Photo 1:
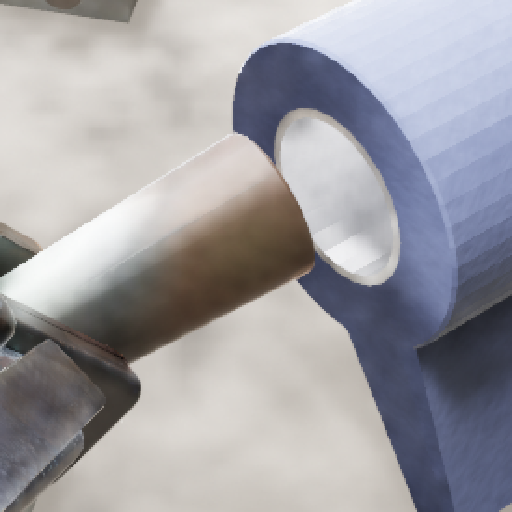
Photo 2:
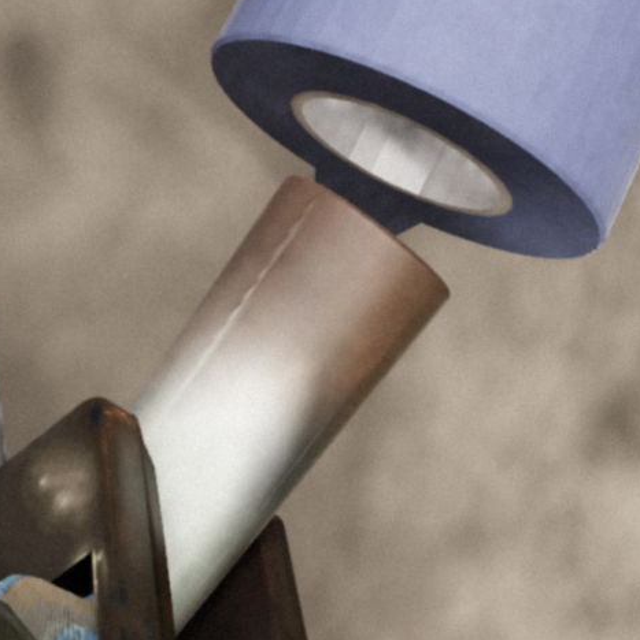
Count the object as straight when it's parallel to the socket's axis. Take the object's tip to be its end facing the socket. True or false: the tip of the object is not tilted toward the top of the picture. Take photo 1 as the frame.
False
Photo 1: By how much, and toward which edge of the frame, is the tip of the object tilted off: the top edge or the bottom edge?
2.0° toward the top edge
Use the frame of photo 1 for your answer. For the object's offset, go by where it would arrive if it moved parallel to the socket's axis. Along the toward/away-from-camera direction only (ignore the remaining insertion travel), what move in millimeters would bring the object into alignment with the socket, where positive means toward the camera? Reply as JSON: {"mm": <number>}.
{"mm": -2.2}
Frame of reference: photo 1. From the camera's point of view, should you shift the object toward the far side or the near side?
The far side
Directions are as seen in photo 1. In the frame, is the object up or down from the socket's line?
It's up from the line in the frame.
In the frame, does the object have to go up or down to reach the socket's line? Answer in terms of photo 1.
It has to go down in the frame.
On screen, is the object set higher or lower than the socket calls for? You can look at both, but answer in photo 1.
higher
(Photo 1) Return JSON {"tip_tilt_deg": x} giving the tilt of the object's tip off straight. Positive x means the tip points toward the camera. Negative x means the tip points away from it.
{"tip_tilt_deg": 11.5}
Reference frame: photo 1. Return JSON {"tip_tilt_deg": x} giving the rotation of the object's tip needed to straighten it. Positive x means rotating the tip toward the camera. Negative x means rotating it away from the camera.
{"tip_tilt_deg": -11.5}
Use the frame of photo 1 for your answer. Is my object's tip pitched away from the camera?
No.
